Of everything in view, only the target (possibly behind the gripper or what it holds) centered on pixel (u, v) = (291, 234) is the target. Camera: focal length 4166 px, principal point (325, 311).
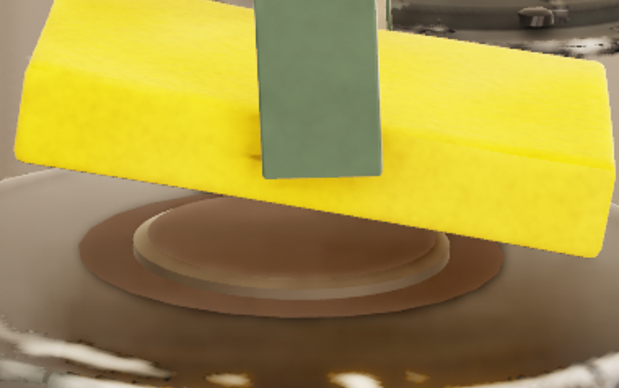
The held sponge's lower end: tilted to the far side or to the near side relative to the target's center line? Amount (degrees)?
Far side, 1°

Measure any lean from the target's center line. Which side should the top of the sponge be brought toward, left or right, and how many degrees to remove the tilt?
Left, 8°

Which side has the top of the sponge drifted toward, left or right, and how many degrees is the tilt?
Right, 8°
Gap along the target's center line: 20 mm
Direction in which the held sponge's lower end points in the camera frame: [-0.16, 0.93, 0.32]
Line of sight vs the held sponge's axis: 73°

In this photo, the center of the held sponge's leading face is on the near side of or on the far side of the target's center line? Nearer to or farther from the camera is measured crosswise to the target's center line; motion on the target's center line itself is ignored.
Near side
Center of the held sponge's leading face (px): (313, 155)
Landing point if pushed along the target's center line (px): (311, 249)
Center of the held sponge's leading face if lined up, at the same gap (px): (293, 141)

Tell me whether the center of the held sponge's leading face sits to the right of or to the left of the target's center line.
Right

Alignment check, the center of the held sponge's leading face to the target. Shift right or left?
Left
